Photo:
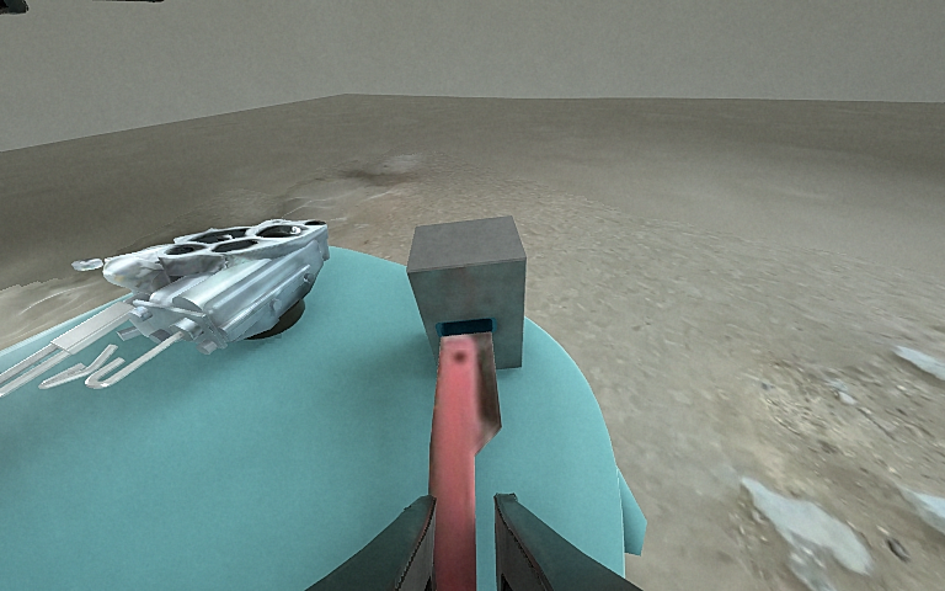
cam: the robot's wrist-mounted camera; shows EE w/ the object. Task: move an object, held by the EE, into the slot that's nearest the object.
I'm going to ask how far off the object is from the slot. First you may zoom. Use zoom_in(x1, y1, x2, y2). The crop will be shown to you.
zoom_in(310, 250, 630, 570)
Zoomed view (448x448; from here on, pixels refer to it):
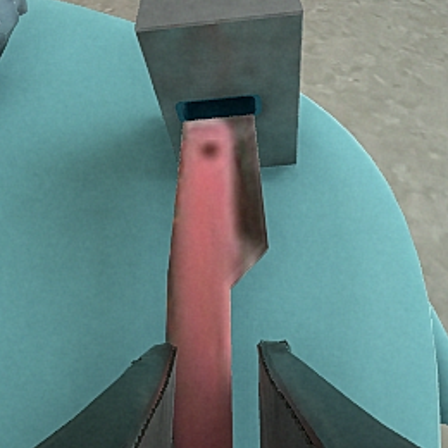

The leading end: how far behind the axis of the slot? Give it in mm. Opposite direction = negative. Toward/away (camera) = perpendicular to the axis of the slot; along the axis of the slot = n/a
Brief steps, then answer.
Leading end at (218, 120), slot at (218, 108)
Gap along the axis ≈ 5.3 mm
Pushed straight in, it lands at (218, 104)
Its miss has a component of 4.4 px toward the viewer
Scale that way ≈ 2.57 px/mm
Offset = 4.4 / 2.57 = 1.7 mm
Final answer: -1.7

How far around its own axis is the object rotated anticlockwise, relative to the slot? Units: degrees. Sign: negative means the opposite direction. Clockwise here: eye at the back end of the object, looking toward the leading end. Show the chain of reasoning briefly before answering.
Across its leading end, its midline runs from (183, 121) to (253, 118)
Matched to the slot, that would run from (184, 123) to (253, 117)
So it's rolled about 4° clockwise
Final answer: -4

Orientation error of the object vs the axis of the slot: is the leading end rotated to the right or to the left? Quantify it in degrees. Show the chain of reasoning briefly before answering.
Leading end at (218, 120)
50 mm back along its center line: (226, 380)
If it were straight, that would be at (229, 375)
The difference has a component of 2.7 px to the left
At about 6.35 px/mm, that's 2.7 / 6.35 = 0.4 mm
Its back end leans asin(0.4 / 50) = 0° that way
Final answer: 0°

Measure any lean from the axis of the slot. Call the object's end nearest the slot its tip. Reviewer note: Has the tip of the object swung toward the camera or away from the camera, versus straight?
The tip has swung 7° toward the camera.

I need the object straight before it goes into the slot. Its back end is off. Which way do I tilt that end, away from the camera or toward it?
Toward the camera.

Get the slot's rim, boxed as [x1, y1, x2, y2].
[179, 95, 256, 121]

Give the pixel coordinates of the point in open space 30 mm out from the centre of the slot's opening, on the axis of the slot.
(223, 219)

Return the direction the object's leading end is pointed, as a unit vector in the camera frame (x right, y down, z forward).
[-0.04, -0.75, 0.66]

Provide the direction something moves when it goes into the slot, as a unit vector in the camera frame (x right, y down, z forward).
[-0.05, -0.67, 0.74]
